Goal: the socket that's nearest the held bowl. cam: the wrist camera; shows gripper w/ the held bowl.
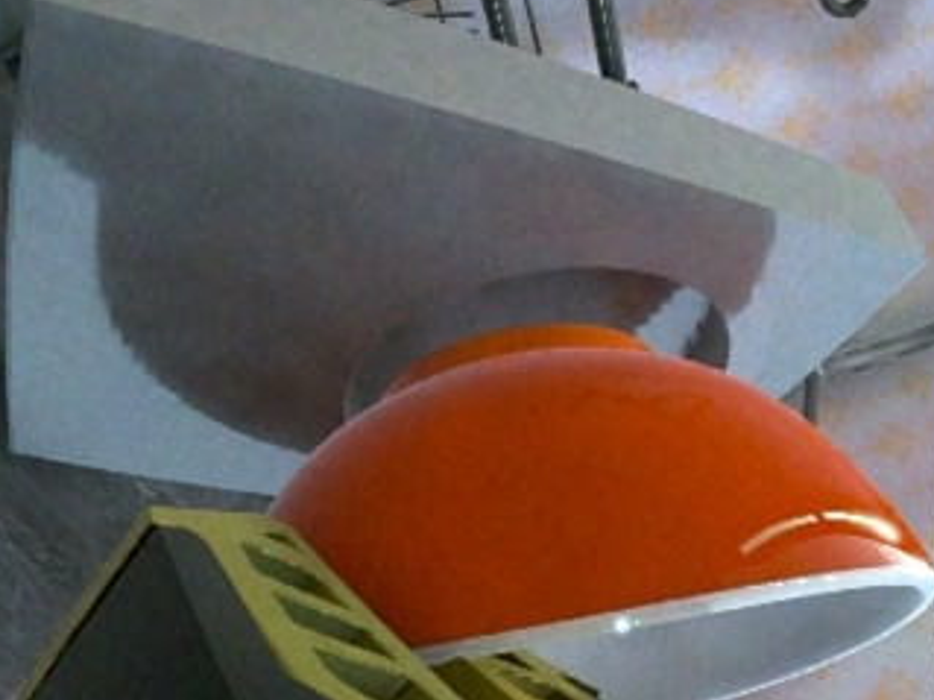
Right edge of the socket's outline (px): (730, 355)
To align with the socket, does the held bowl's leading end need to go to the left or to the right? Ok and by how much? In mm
Right, 4 mm
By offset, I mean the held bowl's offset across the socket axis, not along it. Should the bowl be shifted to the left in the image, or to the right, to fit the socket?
It should be shifted to the right.
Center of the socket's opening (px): (542, 396)
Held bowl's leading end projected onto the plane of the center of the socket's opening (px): (511, 345)
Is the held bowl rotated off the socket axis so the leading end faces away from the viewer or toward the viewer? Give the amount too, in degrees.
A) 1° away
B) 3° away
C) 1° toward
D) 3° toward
D
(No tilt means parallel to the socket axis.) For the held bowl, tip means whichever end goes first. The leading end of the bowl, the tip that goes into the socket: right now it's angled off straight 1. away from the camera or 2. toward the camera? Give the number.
2
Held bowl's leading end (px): (522, 401)
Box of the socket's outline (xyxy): [344, 267, 730, 486]
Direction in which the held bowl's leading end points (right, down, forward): [-0.17, -0.74, 0.65]
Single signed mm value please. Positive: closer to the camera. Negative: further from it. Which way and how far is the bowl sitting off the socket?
21
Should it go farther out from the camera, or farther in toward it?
Farther out from the camera, 21 mm.
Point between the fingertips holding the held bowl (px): (271, 561)
